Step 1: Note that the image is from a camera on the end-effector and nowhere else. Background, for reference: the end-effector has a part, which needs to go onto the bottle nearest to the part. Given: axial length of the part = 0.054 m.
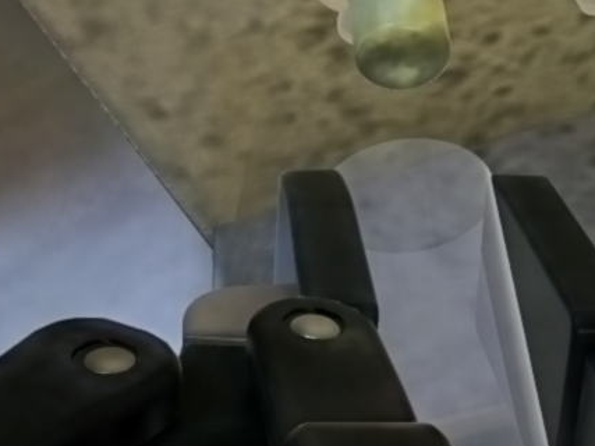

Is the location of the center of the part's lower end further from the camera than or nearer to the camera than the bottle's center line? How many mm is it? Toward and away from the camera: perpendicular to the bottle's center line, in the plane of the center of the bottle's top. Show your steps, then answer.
Leading end at [406, 197], bottle at [403, 60]
Gap along the axis ≈ 14.7 mm
Pushed straight on, it lands at [394, 111]
Its miss has a component of 49.5 px further from the camera
Scale that way ≈ 5.52 px/mm
Offset = 49.5 / 5.52 = 9.0 mm
Final answer: 9.0 mm further

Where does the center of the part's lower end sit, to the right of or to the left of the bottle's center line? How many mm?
2.0 mm left

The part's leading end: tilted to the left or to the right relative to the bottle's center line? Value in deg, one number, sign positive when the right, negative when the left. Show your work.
Leading end at [406, 197]
30 mm back along its center line: [441, 410]
If it were straight, that would be at [434, 413]
The difference has a component of 7.1 px to the right
At about 9.54 px/mm, that's 7.1 / 9.54 = 0.7 mm
Its back end leans asin(0.7 / 30) = 1° that way, so its leading end points to the left
Final answer: -1

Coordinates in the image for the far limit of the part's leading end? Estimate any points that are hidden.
[413, 252]

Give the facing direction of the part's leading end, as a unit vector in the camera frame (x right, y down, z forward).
[0.01, -0.67, 0.74]

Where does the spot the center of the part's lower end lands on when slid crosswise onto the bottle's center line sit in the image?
[415, 146]
